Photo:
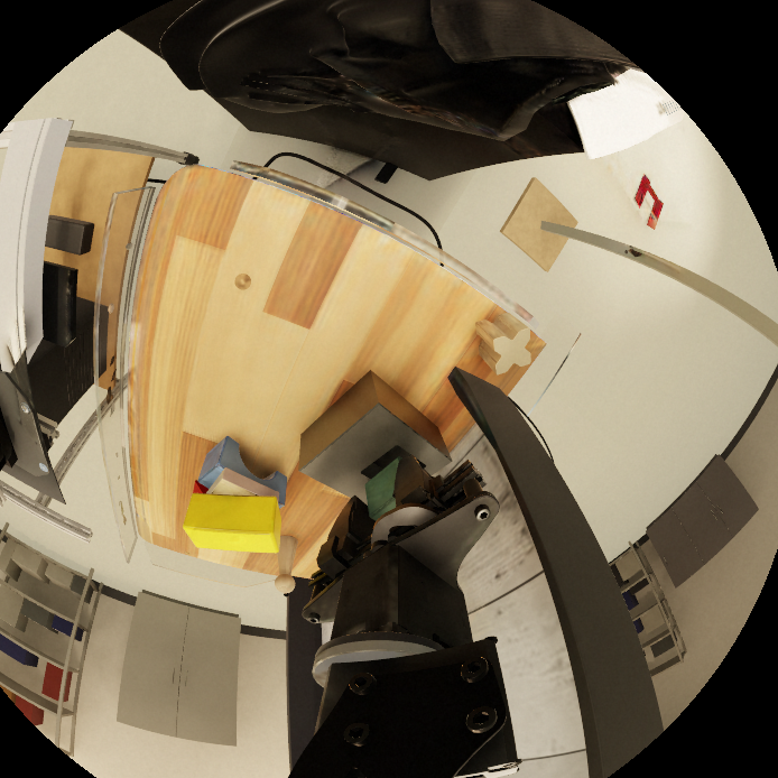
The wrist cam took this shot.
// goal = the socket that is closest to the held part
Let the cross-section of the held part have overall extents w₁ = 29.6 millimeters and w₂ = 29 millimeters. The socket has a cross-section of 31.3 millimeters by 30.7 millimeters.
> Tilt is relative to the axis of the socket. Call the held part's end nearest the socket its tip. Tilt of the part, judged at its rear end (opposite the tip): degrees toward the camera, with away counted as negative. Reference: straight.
12°
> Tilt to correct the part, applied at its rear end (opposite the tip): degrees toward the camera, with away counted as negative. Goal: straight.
-12°
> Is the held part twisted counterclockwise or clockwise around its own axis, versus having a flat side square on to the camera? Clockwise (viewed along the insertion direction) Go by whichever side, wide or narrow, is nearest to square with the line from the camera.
Counterclockwise
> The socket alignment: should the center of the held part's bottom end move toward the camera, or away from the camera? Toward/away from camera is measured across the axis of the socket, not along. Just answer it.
Toward
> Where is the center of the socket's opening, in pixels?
[393, 469]
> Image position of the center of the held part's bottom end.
[396, 481]
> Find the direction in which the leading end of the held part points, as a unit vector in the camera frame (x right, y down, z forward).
[-0.06, -0.43, 0.90]
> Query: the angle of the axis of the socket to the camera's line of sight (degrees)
50
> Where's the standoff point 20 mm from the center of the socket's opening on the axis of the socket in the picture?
[399, 494]
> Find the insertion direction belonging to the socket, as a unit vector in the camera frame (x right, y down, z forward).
[-0.08, -0.60, 0.79]
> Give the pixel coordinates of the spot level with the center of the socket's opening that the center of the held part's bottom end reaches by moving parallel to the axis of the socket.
[394, 474]
